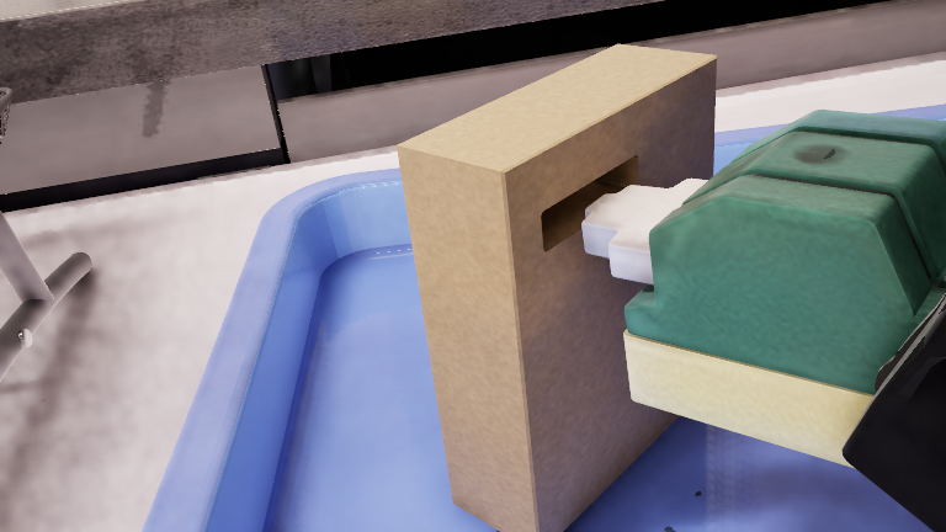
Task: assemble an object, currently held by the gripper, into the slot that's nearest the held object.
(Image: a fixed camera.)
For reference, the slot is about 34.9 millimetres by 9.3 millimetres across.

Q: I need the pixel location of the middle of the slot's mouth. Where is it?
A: (593, 201)

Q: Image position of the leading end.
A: (595, 216)

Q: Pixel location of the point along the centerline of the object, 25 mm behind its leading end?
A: (703, 232)

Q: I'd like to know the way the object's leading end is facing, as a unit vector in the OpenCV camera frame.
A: [-0.76, -0.17, 0.63]

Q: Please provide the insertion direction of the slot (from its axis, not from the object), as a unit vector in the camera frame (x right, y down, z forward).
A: [-0.73, -0.26, 0.63]

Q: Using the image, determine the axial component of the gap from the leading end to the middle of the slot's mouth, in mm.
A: 1 mm

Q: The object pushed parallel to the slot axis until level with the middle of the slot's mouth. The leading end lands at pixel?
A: (591, 214)

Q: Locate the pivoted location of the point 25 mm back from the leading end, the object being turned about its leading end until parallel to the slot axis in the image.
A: (700, 244)

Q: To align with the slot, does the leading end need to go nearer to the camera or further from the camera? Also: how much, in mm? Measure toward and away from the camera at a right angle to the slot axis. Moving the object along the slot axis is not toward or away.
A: nearer, 1 mm

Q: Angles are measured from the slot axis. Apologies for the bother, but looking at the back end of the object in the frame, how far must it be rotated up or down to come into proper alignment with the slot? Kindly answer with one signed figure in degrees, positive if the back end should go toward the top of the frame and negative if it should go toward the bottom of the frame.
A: -5°

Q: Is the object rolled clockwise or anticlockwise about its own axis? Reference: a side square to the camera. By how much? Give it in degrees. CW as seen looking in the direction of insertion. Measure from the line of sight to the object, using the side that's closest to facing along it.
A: anticlockwise, 29°

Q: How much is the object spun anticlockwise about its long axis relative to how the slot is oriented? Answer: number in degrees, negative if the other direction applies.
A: 2

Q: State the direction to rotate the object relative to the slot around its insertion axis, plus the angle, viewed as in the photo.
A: clockwise, 2°

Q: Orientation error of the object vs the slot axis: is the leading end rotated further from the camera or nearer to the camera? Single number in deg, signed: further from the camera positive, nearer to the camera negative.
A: 0

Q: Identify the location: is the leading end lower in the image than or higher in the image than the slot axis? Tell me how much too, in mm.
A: lower, 3 mm

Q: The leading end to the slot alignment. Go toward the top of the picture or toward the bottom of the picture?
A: up
